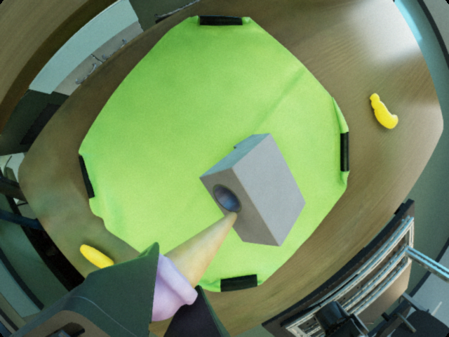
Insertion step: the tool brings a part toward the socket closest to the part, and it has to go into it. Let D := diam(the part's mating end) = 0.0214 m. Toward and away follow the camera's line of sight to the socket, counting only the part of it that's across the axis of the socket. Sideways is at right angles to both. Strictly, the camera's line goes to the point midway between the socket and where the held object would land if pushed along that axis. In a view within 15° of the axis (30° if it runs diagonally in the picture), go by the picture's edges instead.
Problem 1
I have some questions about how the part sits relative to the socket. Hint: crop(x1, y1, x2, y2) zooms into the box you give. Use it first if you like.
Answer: crop(150, 160, 290, 300)
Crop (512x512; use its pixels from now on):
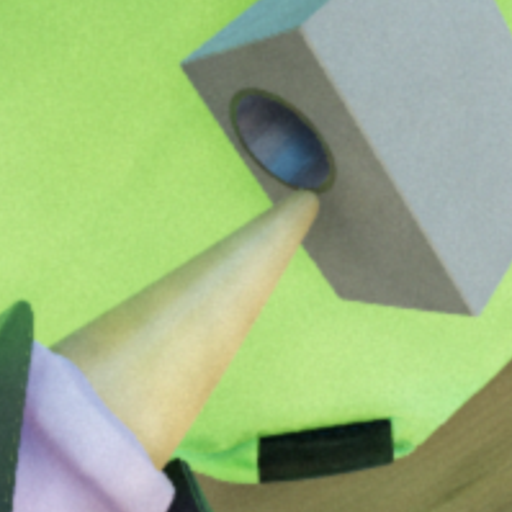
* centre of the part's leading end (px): (313, 194)
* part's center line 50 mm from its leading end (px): (125, 384)
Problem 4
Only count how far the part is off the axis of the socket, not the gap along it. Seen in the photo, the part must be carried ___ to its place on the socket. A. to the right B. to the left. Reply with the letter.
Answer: B
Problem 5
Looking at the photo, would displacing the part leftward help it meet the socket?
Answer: Yes
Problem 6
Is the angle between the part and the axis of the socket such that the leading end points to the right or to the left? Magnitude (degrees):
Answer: 0 degrees
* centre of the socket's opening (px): (280, 143)
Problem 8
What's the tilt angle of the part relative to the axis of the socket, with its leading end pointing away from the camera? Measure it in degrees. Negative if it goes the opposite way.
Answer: -6
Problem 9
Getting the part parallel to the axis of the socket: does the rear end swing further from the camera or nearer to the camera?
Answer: nearer
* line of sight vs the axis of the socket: 60 degrees
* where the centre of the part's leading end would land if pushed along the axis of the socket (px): (319, 187)
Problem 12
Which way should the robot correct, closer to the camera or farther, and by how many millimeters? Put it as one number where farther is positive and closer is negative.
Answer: -2 mm
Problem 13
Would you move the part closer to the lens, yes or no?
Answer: Yes
